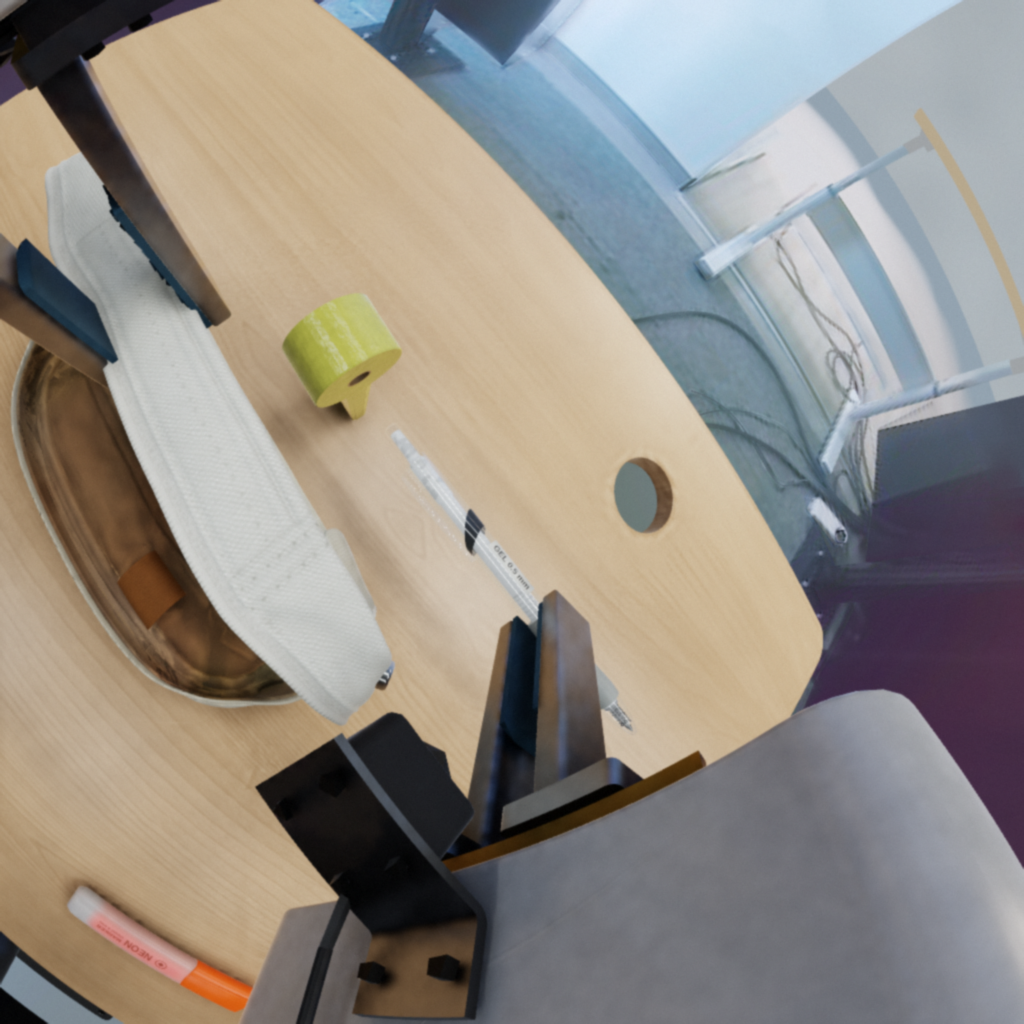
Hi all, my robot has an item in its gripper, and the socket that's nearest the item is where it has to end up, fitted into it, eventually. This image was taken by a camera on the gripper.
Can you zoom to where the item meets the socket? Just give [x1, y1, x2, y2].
[320, 320, 520, 520]
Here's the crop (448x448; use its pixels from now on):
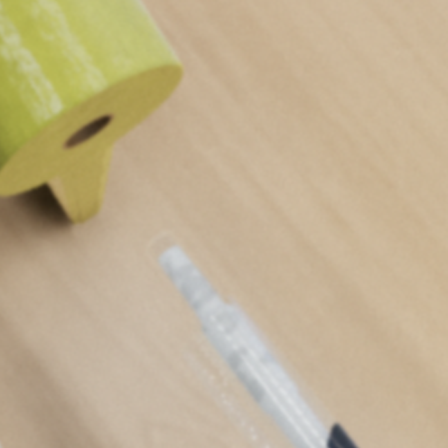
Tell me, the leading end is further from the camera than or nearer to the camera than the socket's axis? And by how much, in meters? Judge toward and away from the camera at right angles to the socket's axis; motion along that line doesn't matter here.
Further, 0.002 m
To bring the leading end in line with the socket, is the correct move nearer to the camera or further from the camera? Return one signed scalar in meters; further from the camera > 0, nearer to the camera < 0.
-0.002
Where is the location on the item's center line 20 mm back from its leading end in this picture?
(228, 332)
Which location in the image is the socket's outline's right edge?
(111, 116)
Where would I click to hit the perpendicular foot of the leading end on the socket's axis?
(156, 238)
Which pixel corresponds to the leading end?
(157, 239)
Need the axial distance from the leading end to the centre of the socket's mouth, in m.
0.021 m
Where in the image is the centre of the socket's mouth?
(88, 131)
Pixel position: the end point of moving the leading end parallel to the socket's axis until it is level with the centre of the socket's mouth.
(90, 134)
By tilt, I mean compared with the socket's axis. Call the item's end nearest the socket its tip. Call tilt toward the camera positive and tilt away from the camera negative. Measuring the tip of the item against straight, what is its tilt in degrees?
-11.9°
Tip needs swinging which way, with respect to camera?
Toward the camera.
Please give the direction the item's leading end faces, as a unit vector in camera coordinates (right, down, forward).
[-0.62, -0.78, 0.05]
